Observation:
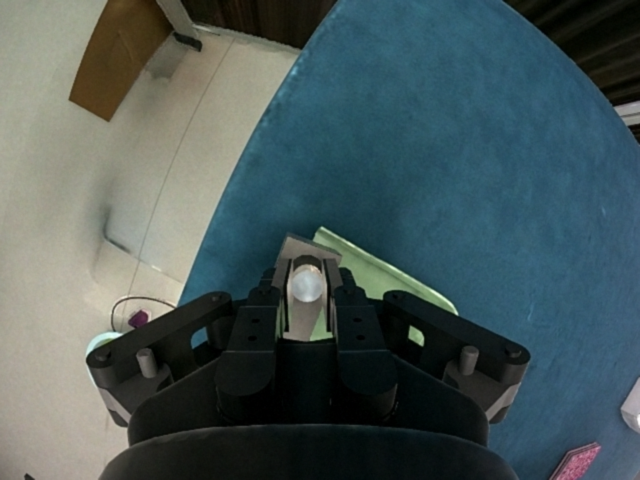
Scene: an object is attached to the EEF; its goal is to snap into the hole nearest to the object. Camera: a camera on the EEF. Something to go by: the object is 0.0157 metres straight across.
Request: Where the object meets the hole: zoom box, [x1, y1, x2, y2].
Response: [270, 230, 370, 330]
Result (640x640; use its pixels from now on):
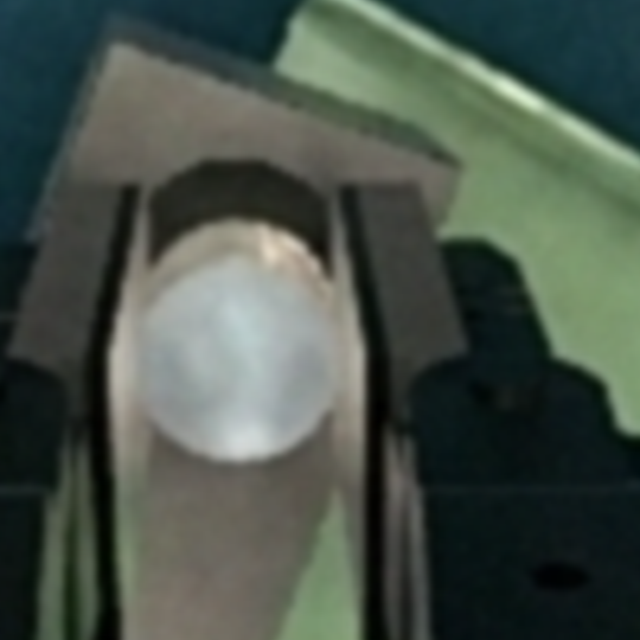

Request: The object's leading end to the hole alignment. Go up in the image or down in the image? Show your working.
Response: Leading end at [236, 313], hole at [234, 274]
Gap along the axis ≈ 2.1 mm
Pushed straight in, it lands at [234, 307]
Its miss has a component of 33.6 px down in the image
Scale that way ≈ 11.73 px/mm
Offset = 33.6 / 11.73 = 2.9 mm
Answer: Up

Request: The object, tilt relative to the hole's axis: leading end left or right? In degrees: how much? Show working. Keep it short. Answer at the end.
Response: Leading end at [236, 313]
10 mm back along its center line: [236, 342]
If it were straight, that would be at [244, 342]
The difference has a component of 7.7 px left
At about 12.91 px/mm, that's 7.7 / 12.91 = 0.6 mm
Its tail end leans asin(0.6 / 10) = 3° that way, so its leading end points right
Answer: 3° right

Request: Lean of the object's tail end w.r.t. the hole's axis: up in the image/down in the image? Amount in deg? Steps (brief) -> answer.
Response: Leading end at [236, 313]
10 mm back along its center line: [236, 342]
If it were straight, that would be at [244, 342]
The difference has a component of 0.3 px down in the image
At about 12.52 px/mm, that's 0.3 / 12.52 = 0.0 mm
Its tail end leans asin(0.0 / 10) = 0° that way
Answer: 0°
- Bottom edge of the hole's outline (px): [235, 387]
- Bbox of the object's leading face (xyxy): [139, 218, 332, 406]
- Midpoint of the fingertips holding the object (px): [241, 330]
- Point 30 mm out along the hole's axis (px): [261, 364]
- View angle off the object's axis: 13°
